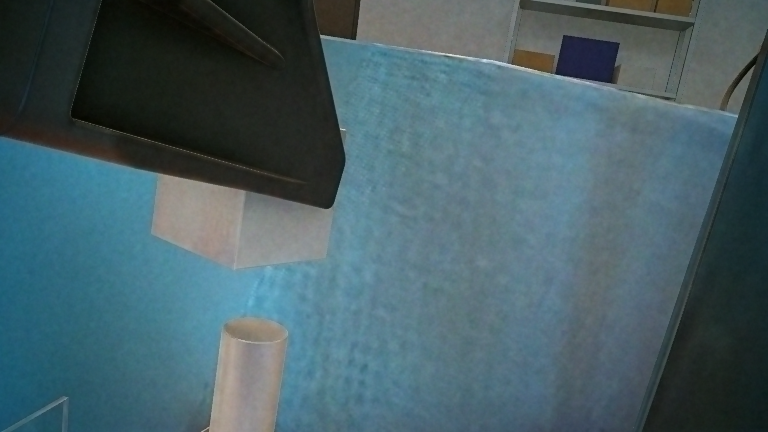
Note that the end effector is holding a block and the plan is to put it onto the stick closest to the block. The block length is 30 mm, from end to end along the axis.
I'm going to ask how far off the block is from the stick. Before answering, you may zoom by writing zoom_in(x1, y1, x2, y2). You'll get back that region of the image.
zoom_in(130, 150, 380, 400)
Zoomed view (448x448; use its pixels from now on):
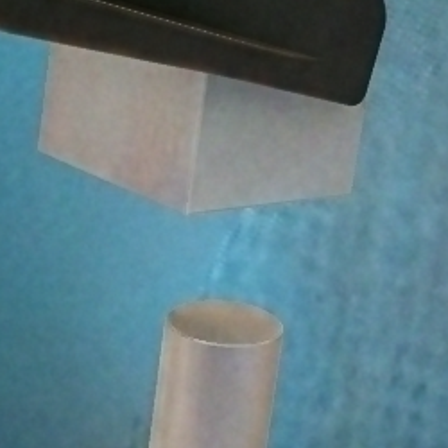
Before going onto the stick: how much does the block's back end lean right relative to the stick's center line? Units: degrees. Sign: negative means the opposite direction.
+1
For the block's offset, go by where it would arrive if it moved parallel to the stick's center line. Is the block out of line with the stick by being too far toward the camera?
No
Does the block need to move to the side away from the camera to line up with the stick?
No
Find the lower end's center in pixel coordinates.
(197, 174)
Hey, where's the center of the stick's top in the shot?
(225, 320)
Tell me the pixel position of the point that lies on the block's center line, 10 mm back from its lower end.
(208, 97)
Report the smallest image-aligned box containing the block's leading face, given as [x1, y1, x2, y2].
[35, 141, 353, 217]
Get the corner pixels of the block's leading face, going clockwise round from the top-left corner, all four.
(35, 151), (207, 141), (353, 196), (184, 217)
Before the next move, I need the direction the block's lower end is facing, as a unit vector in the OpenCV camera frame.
[-0.18, 0.97, 0.16]
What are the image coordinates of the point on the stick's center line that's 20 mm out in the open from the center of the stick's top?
(246, 171)
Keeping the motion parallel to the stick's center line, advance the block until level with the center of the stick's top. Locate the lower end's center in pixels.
(179, 308)
